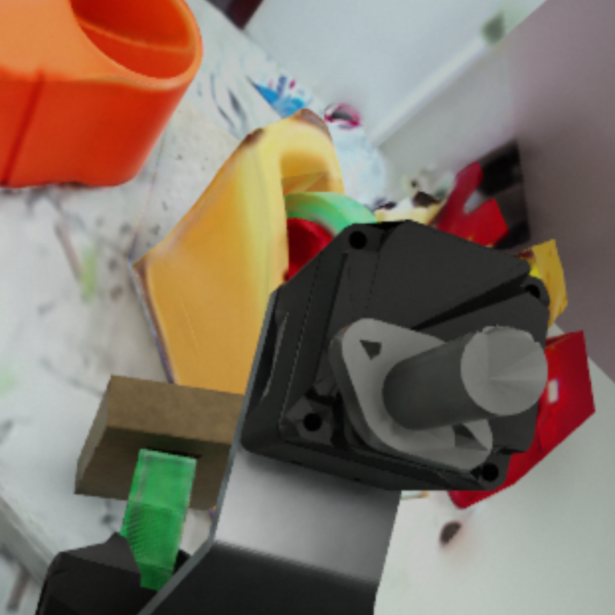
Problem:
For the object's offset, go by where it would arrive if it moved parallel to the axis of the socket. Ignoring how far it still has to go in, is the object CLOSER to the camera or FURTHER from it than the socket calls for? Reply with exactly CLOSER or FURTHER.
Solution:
CLOSER
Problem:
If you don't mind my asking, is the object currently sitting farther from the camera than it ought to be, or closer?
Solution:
closer
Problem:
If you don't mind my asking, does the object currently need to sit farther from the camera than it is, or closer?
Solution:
farther
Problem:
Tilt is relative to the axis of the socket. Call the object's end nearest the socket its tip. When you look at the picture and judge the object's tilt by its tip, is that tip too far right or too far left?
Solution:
The tip is too far right.
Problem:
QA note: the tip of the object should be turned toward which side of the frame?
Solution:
Left
